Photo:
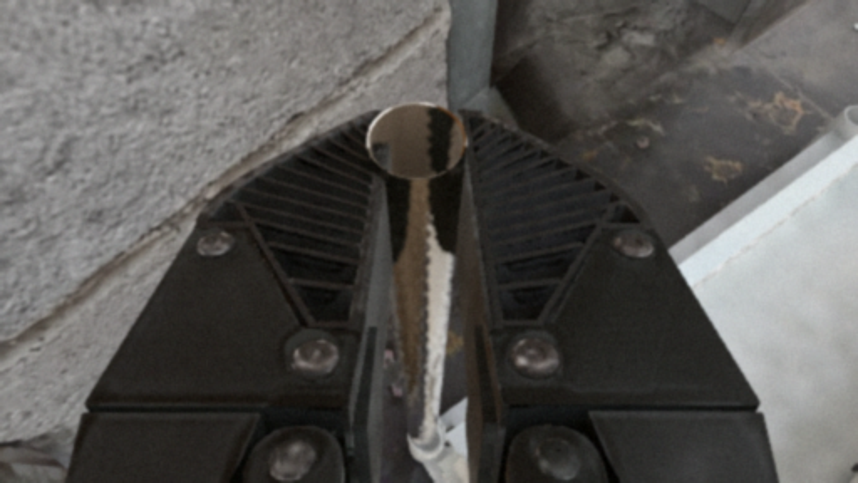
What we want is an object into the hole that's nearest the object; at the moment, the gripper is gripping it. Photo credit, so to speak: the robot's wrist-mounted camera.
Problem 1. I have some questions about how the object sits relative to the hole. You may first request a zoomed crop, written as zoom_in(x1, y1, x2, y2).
zoom_in(350, 313, 520, 483)
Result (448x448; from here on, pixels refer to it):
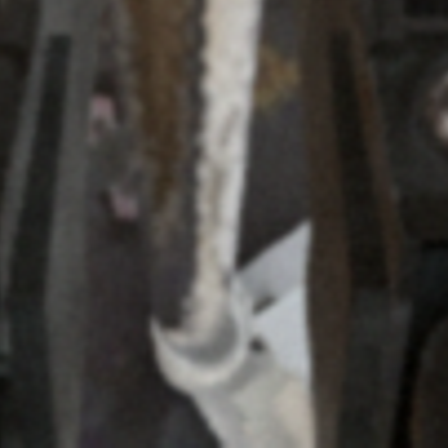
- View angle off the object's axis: 10.5°
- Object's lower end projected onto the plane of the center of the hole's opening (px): (190,306)
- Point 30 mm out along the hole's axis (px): (205,299)
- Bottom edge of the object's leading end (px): (190,346)

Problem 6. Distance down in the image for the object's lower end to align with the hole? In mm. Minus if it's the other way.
2.6
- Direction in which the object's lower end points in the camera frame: [-0.01, 0.49, 0.87]

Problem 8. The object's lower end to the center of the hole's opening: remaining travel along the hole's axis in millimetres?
Can't tell exactly when looking along the axis: about 0 to 8 mm. A side view would settle it.
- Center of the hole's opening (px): (203,320)

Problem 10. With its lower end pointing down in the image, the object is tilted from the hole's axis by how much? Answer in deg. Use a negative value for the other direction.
3.3

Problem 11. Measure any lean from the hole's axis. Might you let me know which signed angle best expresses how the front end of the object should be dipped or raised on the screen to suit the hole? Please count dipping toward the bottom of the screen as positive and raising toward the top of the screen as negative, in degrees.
-3.3°
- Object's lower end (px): (190,305)
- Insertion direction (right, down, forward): [-0.02, 0.44, 0.90]

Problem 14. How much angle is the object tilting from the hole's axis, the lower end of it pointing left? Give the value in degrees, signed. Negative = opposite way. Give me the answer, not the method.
-0.4
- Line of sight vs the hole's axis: 6.7°
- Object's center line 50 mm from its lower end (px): (189,247)
